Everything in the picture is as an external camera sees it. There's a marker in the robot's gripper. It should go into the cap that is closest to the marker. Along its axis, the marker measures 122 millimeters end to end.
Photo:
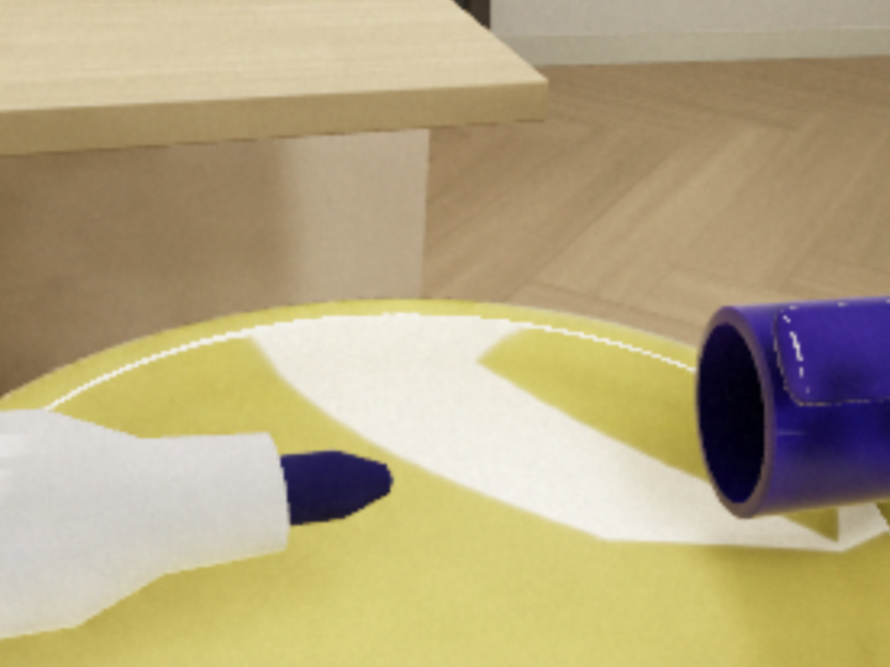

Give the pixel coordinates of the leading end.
[394, 477]

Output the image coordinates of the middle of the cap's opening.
[729, 414]

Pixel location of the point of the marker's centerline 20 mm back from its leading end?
[49, 519]

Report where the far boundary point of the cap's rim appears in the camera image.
[699, 418]

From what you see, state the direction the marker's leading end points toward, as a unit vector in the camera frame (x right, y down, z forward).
[0.88, -0.14, 0.45]

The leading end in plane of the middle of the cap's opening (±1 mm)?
No

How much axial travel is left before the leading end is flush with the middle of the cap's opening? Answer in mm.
25.3 mm

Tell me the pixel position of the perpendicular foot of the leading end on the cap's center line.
[381, 447]

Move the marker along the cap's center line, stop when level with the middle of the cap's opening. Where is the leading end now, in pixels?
[761, 439]

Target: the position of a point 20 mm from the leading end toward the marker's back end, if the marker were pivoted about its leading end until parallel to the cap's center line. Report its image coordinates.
[51, 513]

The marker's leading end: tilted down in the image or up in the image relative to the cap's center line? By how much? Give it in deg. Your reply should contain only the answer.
Up, 1 degree

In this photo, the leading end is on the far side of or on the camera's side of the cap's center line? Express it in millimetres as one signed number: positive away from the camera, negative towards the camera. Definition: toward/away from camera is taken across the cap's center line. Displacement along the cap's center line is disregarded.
-5.5

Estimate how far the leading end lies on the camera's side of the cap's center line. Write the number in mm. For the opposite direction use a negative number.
5.5

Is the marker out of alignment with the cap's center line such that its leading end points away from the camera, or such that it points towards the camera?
Away

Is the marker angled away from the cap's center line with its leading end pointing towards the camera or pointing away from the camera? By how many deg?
Away, 10 degrees
